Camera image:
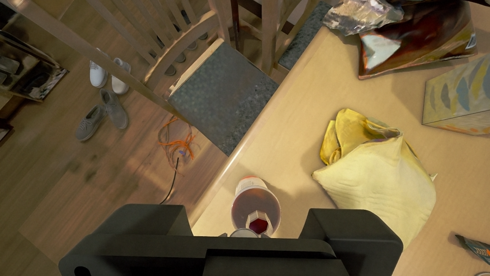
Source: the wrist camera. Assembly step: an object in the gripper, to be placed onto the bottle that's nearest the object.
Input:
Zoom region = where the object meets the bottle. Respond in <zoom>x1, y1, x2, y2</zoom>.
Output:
<zoom>190, 176, 290, 276</zoom>
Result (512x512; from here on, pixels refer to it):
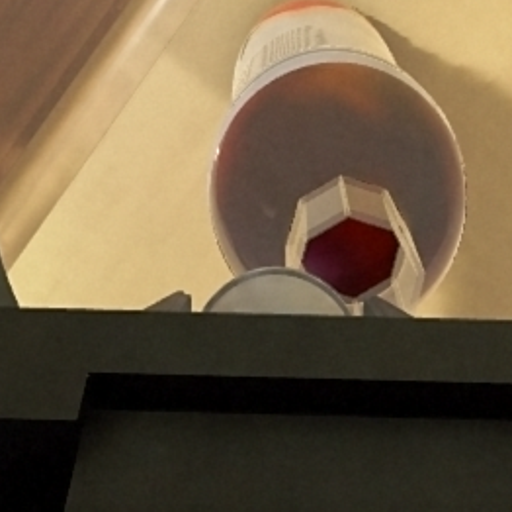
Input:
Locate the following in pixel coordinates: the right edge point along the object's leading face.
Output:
[365, 357]
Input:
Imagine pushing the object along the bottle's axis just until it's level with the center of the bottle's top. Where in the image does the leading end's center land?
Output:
[276, 348]
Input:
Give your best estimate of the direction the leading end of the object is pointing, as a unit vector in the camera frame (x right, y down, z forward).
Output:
[0.00, 0.25, 0.97]
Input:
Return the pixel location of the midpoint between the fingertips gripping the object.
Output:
[270, 317]
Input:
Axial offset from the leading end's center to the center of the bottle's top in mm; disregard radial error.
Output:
5.7 mm
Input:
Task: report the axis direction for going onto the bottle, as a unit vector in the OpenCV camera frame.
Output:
[0.01, 0.13, 0.99]
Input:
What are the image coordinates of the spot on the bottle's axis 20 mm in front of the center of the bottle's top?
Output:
[365, 334]
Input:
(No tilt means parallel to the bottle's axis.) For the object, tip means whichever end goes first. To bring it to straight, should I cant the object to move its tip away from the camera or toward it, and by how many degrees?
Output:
Tip toward the camera, 7°
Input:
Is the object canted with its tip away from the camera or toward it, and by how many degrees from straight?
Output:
Tip away from the camera, 7°
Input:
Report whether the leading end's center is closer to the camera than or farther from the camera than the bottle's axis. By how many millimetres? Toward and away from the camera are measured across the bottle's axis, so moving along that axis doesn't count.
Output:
Farther, 10.5 mm
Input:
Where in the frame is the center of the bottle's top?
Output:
[355, 281]
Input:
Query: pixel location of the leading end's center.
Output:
[275, 365]
